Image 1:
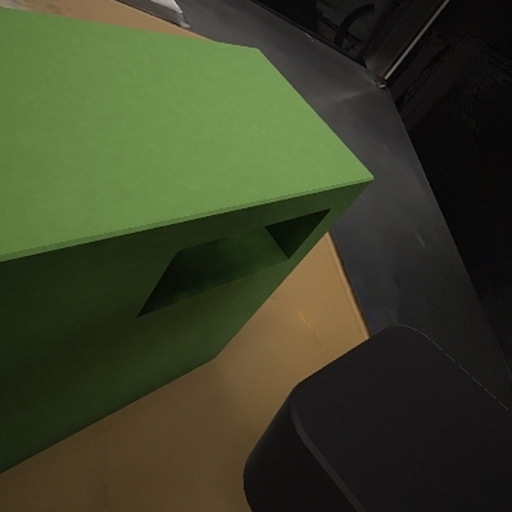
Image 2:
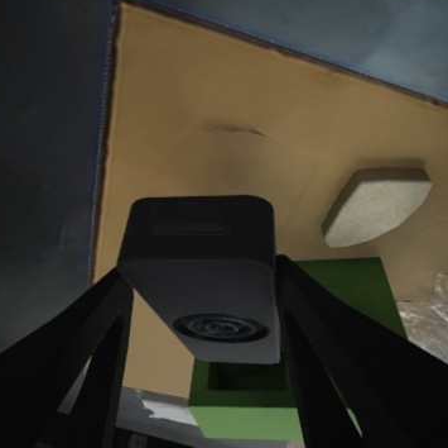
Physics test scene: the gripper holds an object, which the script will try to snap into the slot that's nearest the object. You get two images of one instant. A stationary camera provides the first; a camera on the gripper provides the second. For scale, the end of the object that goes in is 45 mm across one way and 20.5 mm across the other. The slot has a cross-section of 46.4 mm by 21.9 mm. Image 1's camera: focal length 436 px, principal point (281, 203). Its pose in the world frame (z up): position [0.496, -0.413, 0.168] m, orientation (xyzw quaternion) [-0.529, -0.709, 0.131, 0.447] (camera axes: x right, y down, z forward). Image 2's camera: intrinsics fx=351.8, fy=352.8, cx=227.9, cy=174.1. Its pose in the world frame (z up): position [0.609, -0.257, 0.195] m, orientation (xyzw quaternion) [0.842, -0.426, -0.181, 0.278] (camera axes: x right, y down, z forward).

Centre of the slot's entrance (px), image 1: (246, 256)
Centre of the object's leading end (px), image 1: (326, 379)
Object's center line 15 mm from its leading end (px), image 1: (384, 443)
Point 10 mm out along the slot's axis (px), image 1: (271, 293)
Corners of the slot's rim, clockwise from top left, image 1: (176, 250), (333, 207), (288, 259), (136, 317)
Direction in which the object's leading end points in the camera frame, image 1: [-0.65, -0.57, 0.51]
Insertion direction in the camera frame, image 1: [-0.57, -0.74, 0.36]
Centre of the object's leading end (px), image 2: (239, 343)
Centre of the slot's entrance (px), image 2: (246, 370)
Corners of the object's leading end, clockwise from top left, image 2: (207, 323), (273, 324), (273, 364), (203, 361)
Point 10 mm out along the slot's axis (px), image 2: (244, 362)
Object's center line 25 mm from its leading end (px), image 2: (233, 330)
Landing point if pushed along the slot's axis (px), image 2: (245, 367)
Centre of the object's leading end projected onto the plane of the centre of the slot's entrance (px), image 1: (244, 260)
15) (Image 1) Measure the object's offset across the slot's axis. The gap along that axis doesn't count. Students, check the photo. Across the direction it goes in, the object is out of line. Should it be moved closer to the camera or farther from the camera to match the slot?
Closer
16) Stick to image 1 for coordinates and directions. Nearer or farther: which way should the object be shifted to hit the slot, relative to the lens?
Nearer
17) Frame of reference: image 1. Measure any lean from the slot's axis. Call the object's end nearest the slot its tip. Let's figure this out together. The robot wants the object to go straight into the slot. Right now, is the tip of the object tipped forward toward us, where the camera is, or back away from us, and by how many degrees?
Back away from us, 11 degrees.
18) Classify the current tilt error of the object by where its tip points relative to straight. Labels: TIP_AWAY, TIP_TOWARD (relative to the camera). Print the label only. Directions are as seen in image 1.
TIP_AWAY
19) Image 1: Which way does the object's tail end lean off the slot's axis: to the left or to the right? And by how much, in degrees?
Right, 8°
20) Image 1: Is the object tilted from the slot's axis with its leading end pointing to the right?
No
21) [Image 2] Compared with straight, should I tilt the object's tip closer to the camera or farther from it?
Closer to the camera.
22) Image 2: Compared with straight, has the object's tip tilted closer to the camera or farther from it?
Farther from the camera.
